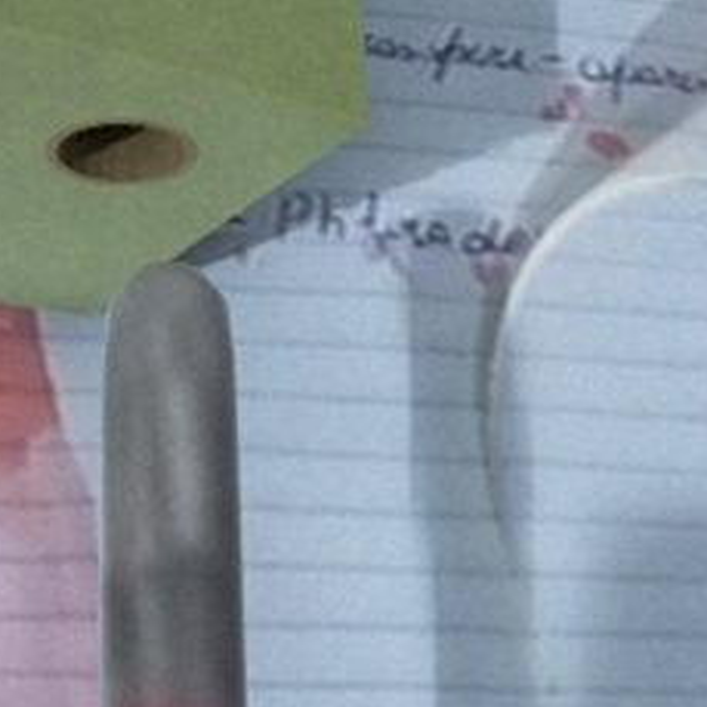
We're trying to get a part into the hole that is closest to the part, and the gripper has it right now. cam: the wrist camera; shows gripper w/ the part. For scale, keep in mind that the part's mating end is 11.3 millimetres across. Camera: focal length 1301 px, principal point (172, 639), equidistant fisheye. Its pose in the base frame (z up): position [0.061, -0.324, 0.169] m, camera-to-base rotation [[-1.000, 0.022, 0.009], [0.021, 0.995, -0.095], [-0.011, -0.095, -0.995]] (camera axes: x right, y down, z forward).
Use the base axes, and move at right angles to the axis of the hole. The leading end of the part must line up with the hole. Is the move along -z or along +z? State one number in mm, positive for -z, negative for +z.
5
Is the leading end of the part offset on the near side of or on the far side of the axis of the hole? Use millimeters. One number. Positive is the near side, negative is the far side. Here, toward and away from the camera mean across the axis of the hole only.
5
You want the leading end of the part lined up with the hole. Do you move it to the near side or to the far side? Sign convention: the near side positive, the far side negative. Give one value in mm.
-5
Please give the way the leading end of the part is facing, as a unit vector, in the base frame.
[-0.01, -1.00, -0.04]
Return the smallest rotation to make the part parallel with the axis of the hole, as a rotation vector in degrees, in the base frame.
[-2, 0, -1]
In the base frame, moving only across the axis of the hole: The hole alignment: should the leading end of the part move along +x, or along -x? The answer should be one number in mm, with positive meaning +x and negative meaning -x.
4
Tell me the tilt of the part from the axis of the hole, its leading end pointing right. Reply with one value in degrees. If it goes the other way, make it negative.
-1
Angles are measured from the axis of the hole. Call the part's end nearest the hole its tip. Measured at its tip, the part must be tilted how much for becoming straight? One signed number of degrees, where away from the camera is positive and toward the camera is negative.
-2°
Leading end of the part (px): (167, 269)
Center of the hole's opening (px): (121, 153)
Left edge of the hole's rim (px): (55, 153)
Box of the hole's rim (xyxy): [55, 123, 187, 181]
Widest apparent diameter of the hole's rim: 132 px
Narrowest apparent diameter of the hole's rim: 58 px
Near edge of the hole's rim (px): (121, 123)
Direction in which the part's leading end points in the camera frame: [-0.01, -0.99, 0.13]
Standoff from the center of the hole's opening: 14 mm
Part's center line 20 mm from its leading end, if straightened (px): (167, 496)
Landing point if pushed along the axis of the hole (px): (168, 127)
